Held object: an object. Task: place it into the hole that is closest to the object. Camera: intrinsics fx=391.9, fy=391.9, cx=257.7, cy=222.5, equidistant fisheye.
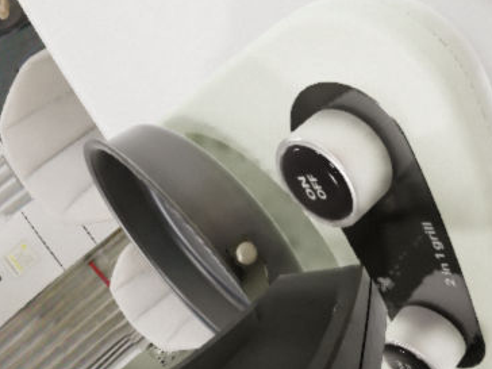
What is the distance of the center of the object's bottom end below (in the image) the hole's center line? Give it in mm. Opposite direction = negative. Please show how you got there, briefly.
Leading end at [220, 233], hole at [248, 244]
Gap along the axis ≈ 14.6 mm
Pushed straight in, it lands at [238, 217]
Its miss has a component of 26.5 px toward the top of the picture
Scale that way ≈ 1.7 px/mm
Offset = 26.5 / 1.7 = 15.6 mm
=> -15.6
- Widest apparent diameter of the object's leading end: 251 px
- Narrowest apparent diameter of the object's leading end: 81 px
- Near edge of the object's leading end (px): [256, 194]
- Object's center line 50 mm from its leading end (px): [151, 292]
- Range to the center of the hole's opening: 23.9 cm
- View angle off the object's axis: 73°
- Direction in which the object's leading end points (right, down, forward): [0.69, -0.61, 0.38]
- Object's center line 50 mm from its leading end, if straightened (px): [151, 291]
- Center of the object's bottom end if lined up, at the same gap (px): [231, 259]
